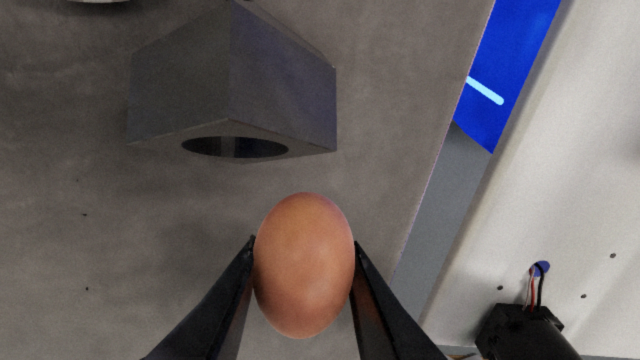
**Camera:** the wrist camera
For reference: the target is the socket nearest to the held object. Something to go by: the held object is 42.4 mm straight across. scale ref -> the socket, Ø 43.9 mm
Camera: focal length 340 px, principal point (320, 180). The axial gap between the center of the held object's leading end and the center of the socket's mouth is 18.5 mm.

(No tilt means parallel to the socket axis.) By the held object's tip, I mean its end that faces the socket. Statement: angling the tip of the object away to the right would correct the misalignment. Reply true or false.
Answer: false
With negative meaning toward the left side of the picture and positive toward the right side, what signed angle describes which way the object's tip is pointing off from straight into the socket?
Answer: +3.2°
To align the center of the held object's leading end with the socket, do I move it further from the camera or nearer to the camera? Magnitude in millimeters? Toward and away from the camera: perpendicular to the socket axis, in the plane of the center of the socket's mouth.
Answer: Further, 7 mm
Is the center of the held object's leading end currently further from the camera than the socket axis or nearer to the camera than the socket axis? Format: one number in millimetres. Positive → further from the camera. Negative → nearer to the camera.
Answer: -7
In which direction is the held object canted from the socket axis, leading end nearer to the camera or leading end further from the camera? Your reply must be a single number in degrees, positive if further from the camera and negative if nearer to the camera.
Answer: -10.7
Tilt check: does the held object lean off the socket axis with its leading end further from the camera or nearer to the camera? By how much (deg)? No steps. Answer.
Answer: Nearer, 10.7°
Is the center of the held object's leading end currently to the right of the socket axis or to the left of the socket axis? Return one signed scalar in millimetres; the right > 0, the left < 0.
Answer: 30
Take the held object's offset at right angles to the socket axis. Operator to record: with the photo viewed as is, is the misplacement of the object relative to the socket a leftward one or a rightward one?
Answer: Rightward
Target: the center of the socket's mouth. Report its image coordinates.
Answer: (236, 148)
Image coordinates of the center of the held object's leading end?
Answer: (309, 191)
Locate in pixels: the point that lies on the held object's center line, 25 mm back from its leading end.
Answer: (304, 251)
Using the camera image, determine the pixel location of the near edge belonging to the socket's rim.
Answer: (230, 136)
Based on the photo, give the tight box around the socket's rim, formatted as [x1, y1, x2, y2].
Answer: [181, 136, 288, 158]
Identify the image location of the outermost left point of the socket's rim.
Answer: (182, 147)
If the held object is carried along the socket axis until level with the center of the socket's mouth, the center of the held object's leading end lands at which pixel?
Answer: (309, 147)
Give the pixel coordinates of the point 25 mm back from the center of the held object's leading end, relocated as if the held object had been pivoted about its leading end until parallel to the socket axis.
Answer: (309, 253)
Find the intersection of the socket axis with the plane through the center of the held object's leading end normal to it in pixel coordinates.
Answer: (235, 192)
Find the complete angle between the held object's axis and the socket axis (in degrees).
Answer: 11.2°
